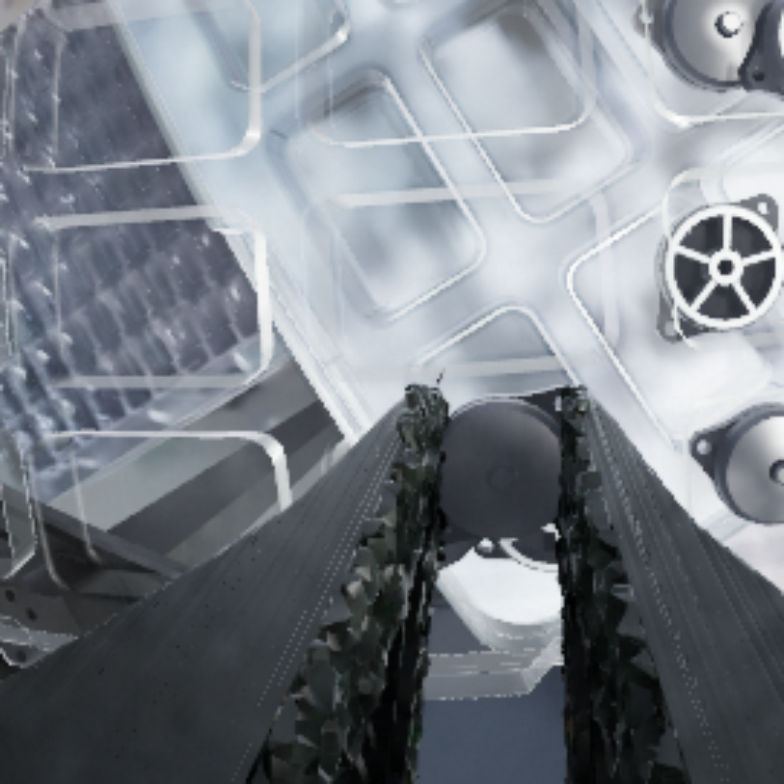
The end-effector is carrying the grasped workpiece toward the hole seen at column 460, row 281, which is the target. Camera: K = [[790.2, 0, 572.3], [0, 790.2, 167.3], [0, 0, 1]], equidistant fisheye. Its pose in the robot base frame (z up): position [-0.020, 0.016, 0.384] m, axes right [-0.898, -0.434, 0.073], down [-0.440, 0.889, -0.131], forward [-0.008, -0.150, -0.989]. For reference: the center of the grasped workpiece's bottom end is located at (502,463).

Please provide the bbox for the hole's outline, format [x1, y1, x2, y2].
[303, 172, 624, 387]
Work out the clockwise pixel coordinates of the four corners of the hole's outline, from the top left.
(303,195), (607,172), (624,365), (317,387)
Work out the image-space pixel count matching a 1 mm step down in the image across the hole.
7.4
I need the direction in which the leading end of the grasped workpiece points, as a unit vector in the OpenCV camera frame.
[-0.08, 0.16, 0.98]
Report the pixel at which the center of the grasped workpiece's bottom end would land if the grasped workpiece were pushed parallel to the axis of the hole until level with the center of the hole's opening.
(502,458)
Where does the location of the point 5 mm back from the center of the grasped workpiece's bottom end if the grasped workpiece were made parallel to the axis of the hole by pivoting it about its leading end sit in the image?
(501,473)
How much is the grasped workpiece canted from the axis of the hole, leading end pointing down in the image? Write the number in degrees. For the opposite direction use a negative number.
2
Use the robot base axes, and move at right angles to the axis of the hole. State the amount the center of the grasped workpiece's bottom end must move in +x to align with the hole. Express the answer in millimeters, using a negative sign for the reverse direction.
15.5
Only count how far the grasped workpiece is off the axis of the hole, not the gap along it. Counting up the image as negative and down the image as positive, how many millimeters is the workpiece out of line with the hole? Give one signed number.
+24.2 mm
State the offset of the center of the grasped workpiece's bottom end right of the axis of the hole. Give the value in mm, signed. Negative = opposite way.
5.5
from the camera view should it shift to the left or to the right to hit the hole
to the left
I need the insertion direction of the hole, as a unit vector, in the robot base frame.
[0.00, 0.00, -1.00]
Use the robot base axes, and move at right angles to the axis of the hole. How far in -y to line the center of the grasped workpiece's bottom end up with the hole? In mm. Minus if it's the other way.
19.4
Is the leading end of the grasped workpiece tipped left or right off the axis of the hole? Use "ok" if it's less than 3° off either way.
ok
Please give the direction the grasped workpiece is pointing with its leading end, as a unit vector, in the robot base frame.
[-0.01, 0.04, -1.00]
